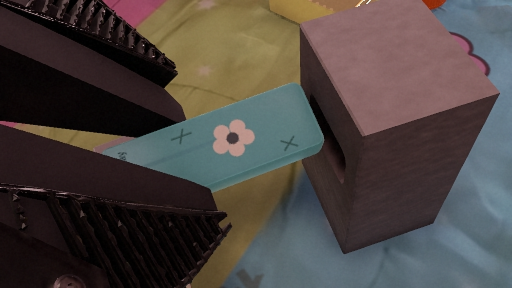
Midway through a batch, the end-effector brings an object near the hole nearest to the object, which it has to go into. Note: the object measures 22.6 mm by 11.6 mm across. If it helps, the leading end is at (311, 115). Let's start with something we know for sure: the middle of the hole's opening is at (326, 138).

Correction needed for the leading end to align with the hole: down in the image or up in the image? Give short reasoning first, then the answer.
Leading end at (311, 115), hole at (326, 138)
Gap along the axis ≈ 1.7 mm
Pushed straight in, it lands at (316, 113)
Its miss has a component of 26.2 px up in the image
Scale that way ≈ 3.22 px/mm
Offset = 26.2 / 3.22 = 8.1 mm
=> down
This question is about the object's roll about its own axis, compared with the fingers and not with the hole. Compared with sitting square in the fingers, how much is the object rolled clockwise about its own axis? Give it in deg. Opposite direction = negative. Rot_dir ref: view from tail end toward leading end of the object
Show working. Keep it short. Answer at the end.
Across its leading end, its midline runs from (298, 85) to (325, 146)
Square in the fingers, that would run from (298, 89) to (326, 142)
So it's rolled about 15° clockwise
=> 15
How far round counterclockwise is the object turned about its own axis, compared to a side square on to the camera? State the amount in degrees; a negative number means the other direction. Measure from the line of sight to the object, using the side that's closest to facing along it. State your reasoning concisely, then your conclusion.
Across its leading end, its midline runs from (298, 85) to (325, 146)
Square to the camera, that would run from (299, 82) to (323, 147)
So it's rolled about 17° counterclockwise
=> 17
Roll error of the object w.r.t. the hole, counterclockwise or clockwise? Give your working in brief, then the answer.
Across its leading end, its midline runs from (298, 85) to (325, 146)
Matched to the hole, that would run from (298, 91) to (326, 141)
So it's rolled about 19° clockwise
=> clockwise
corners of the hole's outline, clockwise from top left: (310, 88), (346, 158), (342, 188), (309, 121)
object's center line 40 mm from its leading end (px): (190, 159)
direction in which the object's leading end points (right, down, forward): [0.93, -0.34, 0.10]
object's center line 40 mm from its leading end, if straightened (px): (188, 153)
